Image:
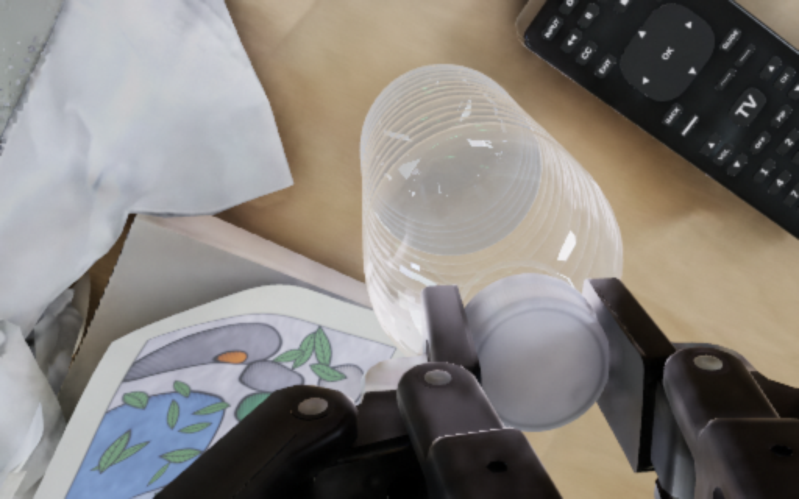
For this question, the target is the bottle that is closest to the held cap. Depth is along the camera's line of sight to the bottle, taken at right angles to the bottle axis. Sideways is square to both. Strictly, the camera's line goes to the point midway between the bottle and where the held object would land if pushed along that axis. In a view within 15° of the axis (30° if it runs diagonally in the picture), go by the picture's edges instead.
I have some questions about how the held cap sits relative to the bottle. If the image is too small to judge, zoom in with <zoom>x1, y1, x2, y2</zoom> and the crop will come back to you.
<zoom>350, 160, 630, 440</zoom>
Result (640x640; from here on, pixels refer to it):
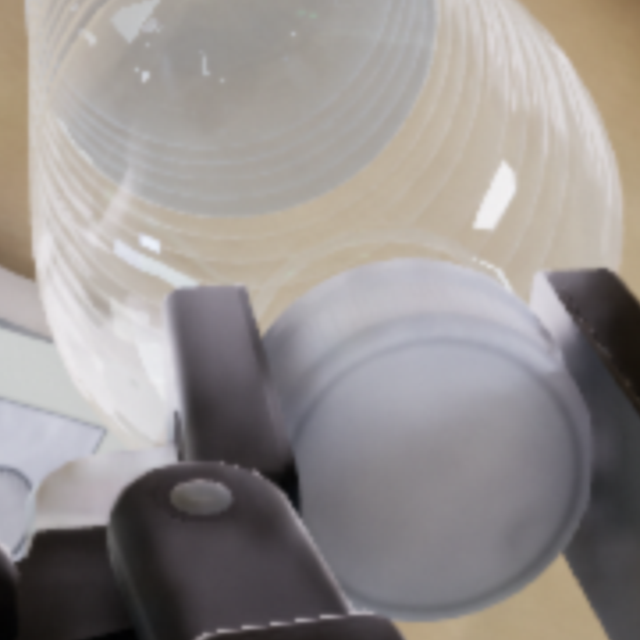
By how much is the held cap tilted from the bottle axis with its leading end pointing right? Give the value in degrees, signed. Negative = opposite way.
-1
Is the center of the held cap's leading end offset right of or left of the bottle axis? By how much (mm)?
right, 0.1 mm
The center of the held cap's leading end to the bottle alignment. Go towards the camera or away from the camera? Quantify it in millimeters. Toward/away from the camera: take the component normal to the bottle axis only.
away, 0.1 mm
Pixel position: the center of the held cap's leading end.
(401, 415)
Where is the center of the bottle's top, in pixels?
(384, 379)
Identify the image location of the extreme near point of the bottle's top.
(326, 244)
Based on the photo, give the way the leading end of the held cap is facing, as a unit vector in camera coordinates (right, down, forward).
[-0.05, -0.31, 0.95]
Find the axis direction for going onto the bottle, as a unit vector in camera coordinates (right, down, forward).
[-0.04, -0.33, 0.94]
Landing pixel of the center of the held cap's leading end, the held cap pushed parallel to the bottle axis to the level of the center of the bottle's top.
(384, 378)
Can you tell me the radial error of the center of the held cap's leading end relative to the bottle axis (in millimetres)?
0.1 mm
